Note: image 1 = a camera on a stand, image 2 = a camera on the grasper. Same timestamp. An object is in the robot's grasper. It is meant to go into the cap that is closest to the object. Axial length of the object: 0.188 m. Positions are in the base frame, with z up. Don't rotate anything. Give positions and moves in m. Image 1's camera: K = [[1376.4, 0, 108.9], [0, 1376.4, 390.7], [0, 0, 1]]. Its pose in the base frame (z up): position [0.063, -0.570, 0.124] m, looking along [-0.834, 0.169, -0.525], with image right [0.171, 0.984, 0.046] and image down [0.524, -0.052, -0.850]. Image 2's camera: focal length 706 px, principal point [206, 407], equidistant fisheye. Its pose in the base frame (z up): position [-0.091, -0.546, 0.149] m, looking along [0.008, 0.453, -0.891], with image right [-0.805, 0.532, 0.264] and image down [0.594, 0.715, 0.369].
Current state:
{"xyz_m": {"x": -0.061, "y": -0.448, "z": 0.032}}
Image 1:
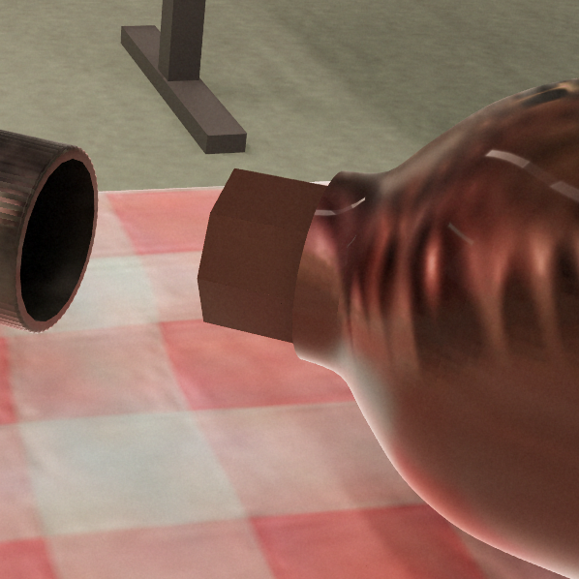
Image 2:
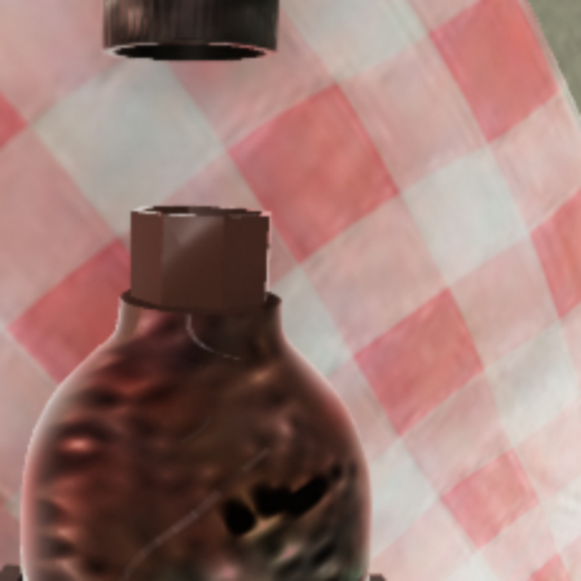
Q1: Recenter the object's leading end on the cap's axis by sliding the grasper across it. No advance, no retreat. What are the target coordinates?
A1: {"x": -0.060, "y": -0.449, "z": 0.027}
